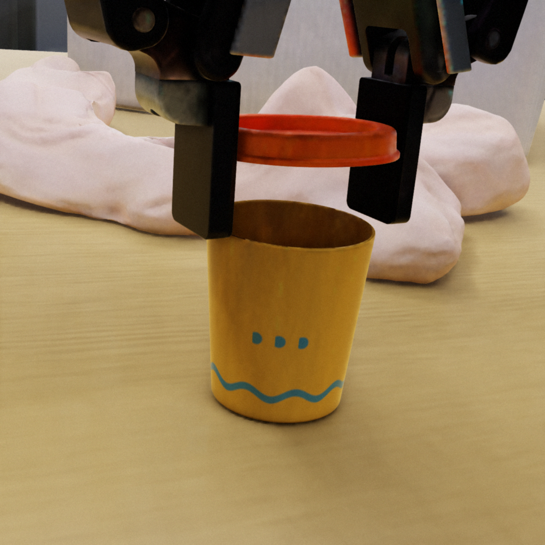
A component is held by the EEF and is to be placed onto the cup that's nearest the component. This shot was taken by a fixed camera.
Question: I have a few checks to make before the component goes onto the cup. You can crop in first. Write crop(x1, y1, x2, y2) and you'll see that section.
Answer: crop(180, 0, 480, 300)
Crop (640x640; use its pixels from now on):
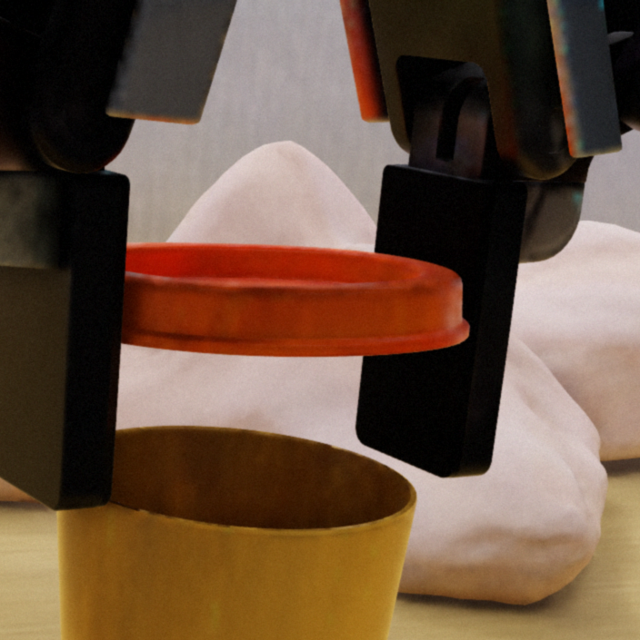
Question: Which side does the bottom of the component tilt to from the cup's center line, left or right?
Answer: Right
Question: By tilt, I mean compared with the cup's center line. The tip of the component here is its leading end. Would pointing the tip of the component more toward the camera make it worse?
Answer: Yes
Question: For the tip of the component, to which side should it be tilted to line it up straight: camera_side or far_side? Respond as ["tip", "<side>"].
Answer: ["tip", "far_side"]
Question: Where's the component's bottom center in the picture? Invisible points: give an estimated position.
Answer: (252, 326)
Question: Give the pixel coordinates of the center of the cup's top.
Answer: (237, 473)
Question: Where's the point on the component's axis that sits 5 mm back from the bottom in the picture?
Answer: (253, 285)
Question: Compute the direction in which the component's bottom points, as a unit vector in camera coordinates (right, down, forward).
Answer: [-0.03, 0.96, 0.29]
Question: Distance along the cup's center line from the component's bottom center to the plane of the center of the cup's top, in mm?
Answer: 19 mm
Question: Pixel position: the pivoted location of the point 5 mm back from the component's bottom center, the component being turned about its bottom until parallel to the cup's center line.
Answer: (256, 286)
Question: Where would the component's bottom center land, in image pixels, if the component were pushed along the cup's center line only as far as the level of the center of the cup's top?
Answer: (236, 473)
